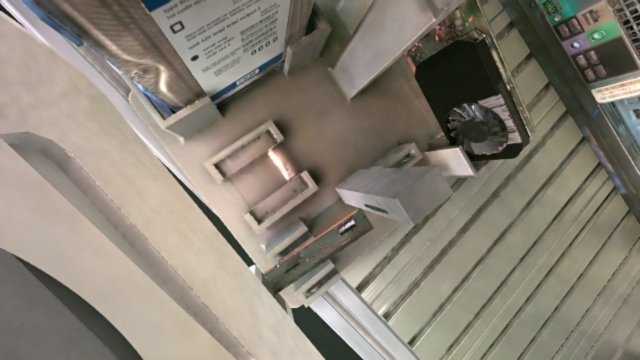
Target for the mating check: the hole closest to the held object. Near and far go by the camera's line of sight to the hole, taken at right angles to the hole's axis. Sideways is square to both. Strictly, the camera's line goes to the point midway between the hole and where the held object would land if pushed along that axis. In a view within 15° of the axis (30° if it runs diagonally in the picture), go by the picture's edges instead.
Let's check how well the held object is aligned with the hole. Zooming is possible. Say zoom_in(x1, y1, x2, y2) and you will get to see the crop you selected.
zoom_in(280, 150, 490, 360)
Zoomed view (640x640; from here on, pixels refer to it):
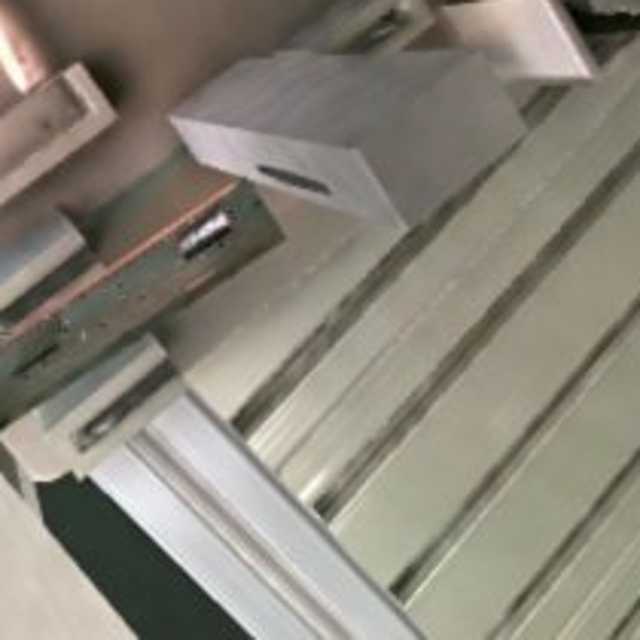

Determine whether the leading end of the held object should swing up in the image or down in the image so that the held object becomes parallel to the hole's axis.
Up

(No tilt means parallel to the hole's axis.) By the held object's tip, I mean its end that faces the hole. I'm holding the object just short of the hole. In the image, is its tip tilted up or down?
Down
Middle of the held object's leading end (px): [263, 202]
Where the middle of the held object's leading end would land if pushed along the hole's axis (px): [316, 161]
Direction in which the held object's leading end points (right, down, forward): [0.82, -0.57, -0.07]
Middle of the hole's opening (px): [289, 178]

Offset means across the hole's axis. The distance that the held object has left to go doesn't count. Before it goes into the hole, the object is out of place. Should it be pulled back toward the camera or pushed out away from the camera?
Pushed out

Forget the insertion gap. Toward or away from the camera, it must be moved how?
Away from the camera

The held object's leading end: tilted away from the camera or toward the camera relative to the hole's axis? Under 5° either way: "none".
Toward
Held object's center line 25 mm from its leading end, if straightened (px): [150, 293]
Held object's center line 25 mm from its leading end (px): [145, 282]
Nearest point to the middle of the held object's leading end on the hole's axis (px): [243, 214]
